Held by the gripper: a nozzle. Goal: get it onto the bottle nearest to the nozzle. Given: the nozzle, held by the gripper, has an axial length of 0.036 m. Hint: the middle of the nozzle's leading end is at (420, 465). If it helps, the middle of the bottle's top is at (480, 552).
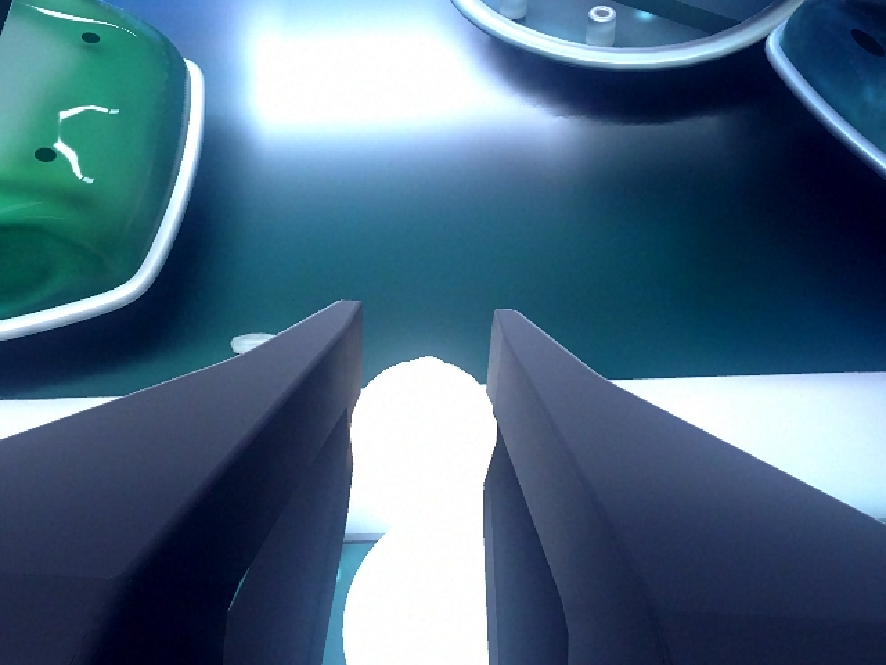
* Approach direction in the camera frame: [0.04, 0.62, 0.78]
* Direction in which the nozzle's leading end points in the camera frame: [-0.02, 0.37, 0.93]
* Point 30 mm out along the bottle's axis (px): (479, 440)
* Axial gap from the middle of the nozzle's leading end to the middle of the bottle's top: 18.6 mm
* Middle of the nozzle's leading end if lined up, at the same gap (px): (479, 488)
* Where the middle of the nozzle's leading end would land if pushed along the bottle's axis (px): (427, 530)
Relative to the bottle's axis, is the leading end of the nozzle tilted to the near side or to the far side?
Far side
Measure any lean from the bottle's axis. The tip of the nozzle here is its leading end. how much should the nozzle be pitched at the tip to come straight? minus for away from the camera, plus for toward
+17°
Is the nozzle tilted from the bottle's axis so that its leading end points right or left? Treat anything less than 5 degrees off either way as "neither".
neither
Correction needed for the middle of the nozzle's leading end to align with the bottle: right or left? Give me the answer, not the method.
Right
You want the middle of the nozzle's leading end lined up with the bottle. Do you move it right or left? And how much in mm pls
Right, 7.4 mm
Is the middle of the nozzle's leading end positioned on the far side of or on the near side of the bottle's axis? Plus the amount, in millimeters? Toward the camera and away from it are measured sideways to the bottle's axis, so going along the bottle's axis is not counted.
Far side, 3.9 mm
